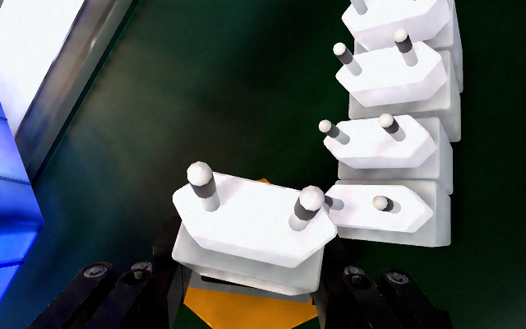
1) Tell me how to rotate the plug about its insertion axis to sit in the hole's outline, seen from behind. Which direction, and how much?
Counterclockwise, 5 degrees

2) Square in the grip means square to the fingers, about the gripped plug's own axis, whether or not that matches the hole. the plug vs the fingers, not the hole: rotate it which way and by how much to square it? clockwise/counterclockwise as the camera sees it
counterclockwise, 11°

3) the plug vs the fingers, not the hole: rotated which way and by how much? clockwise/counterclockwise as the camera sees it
clockwise, 11°

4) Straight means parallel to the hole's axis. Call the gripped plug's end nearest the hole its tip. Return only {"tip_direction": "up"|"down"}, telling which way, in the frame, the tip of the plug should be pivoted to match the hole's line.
{"tip_direction": "down"}
